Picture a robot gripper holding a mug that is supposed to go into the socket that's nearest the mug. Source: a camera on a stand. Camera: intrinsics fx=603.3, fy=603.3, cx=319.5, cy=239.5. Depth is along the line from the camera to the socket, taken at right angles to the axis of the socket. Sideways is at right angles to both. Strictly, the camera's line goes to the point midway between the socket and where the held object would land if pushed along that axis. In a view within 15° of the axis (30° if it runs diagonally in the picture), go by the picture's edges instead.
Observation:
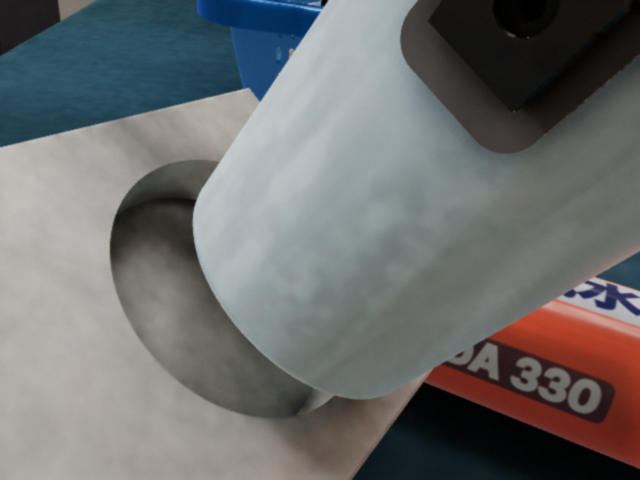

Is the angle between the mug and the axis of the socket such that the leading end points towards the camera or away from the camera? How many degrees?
Towards, 10.0°

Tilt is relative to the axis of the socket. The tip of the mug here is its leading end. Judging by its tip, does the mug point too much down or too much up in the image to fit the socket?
down

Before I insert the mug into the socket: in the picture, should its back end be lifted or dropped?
Dropped

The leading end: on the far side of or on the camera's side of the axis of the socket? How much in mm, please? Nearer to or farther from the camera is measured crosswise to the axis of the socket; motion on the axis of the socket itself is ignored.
Far side, 5.6 mm

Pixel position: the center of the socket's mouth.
(250, 276)

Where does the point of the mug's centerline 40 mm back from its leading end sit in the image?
(430, 164)

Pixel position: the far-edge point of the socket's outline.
(319, 223)

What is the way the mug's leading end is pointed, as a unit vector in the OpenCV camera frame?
[-0.63, 0.61, 0.48]

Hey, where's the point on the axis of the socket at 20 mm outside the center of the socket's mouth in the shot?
(300, 232)

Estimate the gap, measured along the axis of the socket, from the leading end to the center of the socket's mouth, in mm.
7.6 mm

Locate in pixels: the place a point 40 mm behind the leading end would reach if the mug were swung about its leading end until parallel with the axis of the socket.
(428, 182)

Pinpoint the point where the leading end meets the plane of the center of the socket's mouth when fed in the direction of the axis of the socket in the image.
(287, 294)

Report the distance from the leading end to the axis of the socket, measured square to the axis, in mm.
10.5 mm
